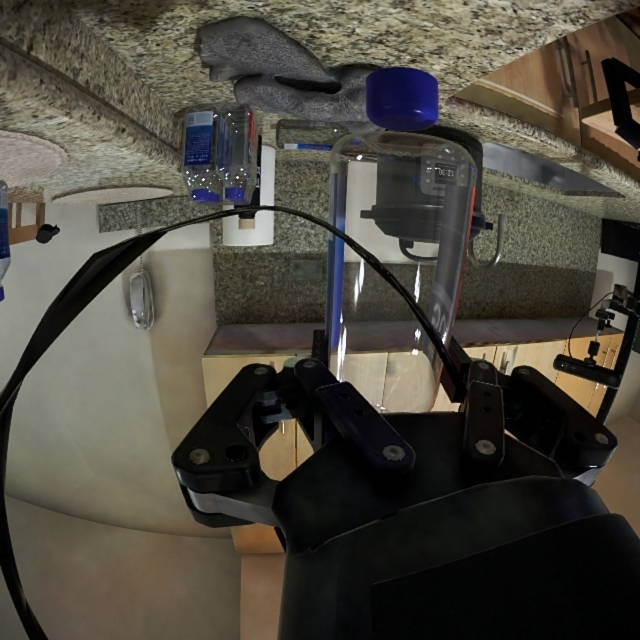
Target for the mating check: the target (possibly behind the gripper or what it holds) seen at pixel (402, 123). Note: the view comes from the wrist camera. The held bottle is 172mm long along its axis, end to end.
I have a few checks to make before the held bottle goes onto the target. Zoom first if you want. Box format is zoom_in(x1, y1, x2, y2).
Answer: zoom_in(270, 50, 590, 370)
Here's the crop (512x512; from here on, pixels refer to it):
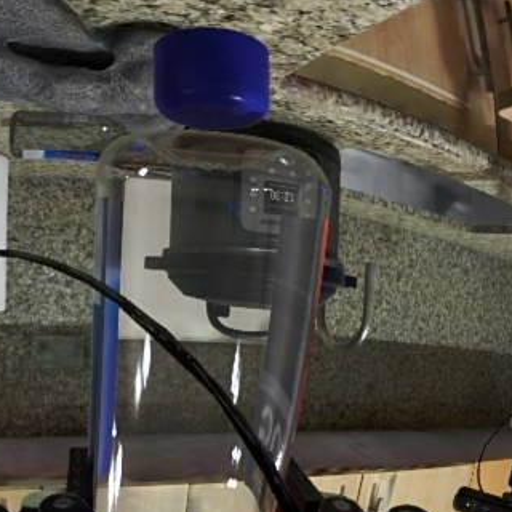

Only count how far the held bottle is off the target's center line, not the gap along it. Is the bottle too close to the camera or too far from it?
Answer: Too far

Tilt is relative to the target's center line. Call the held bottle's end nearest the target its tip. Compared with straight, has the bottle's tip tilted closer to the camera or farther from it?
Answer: Closer to the camera.

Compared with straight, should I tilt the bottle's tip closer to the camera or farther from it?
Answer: Farther from the camera.

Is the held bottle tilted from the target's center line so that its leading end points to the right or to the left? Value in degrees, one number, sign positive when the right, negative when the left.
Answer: 2

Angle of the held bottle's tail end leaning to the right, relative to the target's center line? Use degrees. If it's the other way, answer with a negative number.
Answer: -2

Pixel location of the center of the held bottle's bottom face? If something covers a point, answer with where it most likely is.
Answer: [211, 143]

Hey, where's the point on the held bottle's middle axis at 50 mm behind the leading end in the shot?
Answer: [200, 314]

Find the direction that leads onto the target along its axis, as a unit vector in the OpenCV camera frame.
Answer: [0.03, -0.95, -0.30]

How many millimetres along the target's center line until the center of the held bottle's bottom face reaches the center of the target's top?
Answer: 5.2 mm

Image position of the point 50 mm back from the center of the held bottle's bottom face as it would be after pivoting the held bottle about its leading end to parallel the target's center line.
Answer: [205, 318]

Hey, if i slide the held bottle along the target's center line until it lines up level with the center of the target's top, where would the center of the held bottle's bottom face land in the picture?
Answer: [212, 126]
